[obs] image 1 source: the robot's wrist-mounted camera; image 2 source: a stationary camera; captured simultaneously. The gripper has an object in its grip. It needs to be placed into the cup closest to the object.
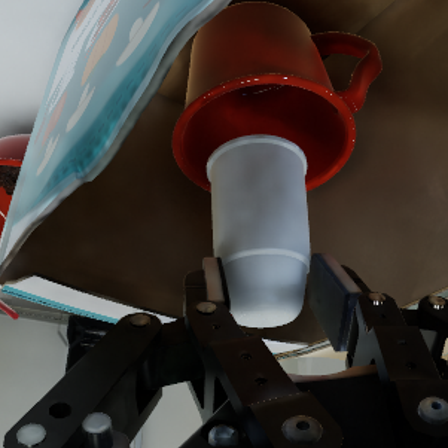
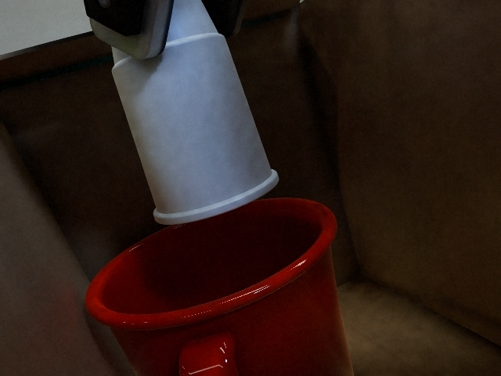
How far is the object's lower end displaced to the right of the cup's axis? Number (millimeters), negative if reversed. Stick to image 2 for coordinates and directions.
+7.6
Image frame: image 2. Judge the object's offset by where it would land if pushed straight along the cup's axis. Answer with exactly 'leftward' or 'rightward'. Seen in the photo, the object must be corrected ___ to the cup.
leftward
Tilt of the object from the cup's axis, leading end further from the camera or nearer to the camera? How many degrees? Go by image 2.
1° nearer
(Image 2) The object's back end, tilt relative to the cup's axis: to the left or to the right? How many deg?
1° left
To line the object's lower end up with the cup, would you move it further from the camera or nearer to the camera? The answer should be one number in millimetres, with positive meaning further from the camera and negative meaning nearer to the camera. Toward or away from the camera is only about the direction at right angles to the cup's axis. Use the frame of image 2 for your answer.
-1.1
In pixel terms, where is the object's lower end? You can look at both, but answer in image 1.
(256, 165)
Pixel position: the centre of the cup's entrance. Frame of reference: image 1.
(265, 149)
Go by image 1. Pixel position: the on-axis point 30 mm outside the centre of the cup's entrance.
(270, 200)
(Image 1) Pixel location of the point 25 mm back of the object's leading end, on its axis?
(259, 212)
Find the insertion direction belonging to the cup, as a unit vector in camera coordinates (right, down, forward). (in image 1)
[0.06, -0.80, 0.59]
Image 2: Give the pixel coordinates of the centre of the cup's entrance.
(210, 244)
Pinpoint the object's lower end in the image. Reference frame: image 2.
(218, 200)
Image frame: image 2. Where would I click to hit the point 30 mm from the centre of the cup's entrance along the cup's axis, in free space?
(183, 165)
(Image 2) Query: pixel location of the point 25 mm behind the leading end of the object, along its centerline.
(195, 132)
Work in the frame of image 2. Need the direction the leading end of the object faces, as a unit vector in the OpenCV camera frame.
[0.29, 0.93, 0.22]
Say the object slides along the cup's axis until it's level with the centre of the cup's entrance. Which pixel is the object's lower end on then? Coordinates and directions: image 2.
(230, 237)
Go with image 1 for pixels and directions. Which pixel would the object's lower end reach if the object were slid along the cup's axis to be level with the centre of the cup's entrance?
(254, 142)
